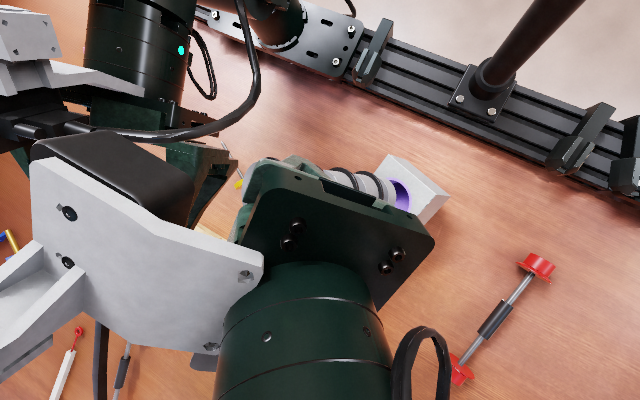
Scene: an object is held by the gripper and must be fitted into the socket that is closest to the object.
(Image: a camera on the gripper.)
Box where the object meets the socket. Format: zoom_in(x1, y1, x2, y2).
zoom_in(340, 140, 440, 240)
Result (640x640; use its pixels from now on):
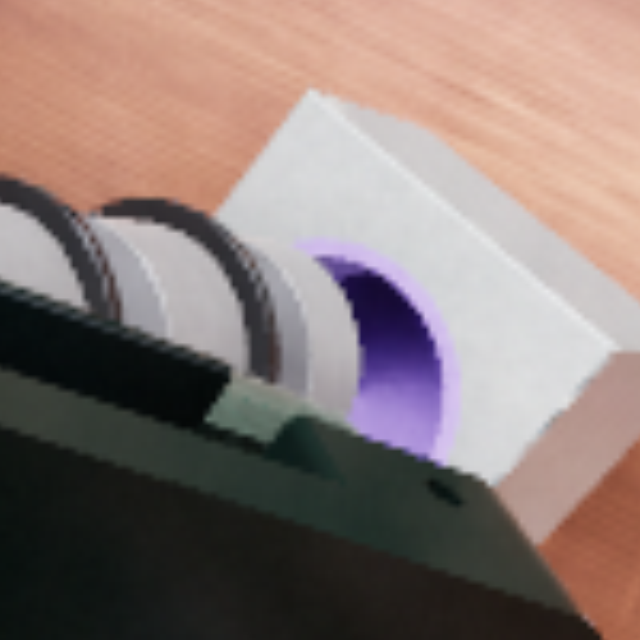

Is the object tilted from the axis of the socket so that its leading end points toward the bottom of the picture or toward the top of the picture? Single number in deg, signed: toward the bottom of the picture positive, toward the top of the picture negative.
-1

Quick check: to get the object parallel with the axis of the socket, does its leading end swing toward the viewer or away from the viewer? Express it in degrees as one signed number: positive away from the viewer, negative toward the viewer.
+4
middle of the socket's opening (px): [309, 394]
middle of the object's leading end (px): [247, 363]
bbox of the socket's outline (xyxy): [189, 256, 443, 533]
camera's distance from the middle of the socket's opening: 27.8 cm
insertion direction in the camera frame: [0.66, 0.03, 0.75]
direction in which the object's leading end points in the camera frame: [0.71, 0.01, 0.70]
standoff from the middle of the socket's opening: 18 mm
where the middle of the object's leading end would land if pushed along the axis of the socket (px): [306, 367]
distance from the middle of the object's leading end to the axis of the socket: 4 mm
